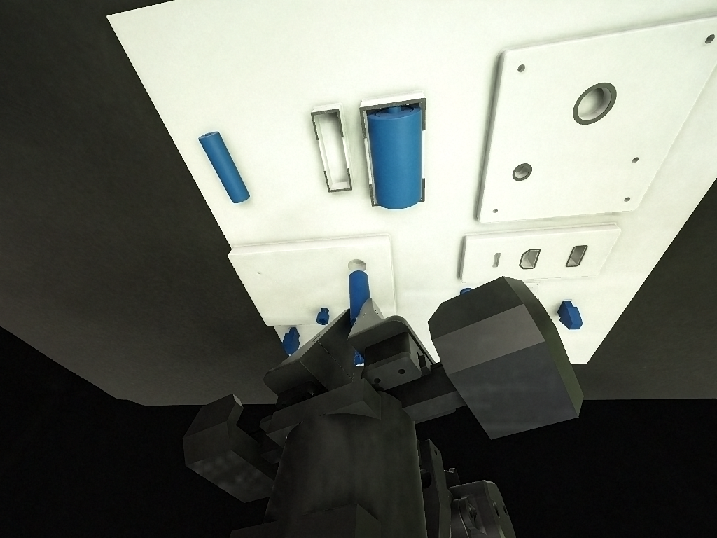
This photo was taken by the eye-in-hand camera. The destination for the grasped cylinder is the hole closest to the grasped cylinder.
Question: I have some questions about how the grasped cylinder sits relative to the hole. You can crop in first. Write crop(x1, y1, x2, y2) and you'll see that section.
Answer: crop(320, 230, 420, 330)
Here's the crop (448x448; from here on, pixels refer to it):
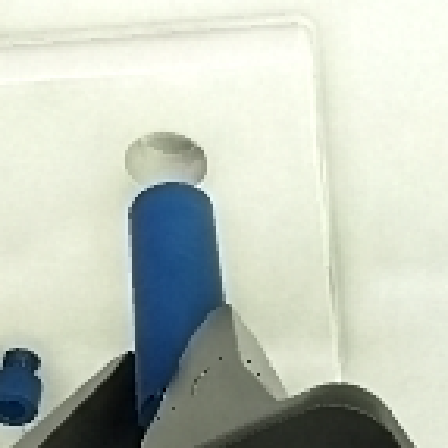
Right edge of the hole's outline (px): (206, 169)
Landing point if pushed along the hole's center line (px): (178, 142)
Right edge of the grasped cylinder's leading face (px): (213, 213)
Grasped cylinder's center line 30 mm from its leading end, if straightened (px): (158, 331)
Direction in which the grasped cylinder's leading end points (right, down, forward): [-0.06, -0.64, 0.76]
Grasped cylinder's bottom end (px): (171, 212)
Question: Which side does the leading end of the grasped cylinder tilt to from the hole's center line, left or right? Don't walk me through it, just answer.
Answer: Left
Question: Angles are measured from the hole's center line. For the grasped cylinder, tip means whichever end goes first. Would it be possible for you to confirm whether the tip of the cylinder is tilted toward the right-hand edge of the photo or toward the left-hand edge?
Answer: It is tilted toward the left-hand edge.
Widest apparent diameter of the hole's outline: 82 px
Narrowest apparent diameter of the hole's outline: 61 px
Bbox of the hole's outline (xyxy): [125, 133, 206, 194]
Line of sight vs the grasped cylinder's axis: 42°
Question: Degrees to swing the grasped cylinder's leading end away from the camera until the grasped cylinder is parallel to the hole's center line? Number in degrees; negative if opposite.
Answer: -1
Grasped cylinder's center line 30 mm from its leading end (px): (181, 329)
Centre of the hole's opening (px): (165, 164)
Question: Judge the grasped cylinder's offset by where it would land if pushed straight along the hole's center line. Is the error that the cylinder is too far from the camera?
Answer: No
